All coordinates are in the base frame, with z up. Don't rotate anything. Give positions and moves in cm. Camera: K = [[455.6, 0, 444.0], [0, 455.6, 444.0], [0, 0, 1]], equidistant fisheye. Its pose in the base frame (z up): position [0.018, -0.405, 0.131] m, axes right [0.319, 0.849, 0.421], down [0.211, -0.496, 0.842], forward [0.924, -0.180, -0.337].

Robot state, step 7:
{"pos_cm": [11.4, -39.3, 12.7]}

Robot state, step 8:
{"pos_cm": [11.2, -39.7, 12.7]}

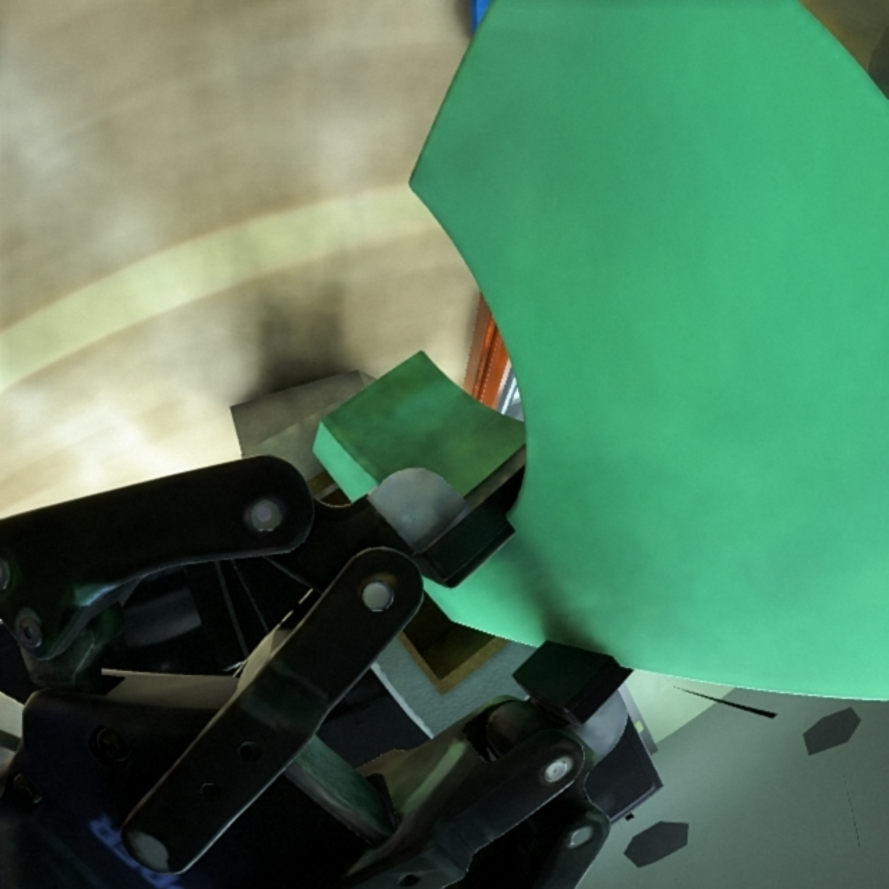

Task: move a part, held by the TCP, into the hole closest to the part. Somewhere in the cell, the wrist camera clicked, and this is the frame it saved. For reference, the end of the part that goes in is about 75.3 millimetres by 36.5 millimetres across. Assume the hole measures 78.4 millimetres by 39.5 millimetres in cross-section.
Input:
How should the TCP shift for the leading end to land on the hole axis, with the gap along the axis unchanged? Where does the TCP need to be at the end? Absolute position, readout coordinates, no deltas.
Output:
[11.3, -40.4, 14.5]
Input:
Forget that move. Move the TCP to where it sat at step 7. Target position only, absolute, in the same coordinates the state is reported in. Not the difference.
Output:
[11.4, -39.3, 12.7]
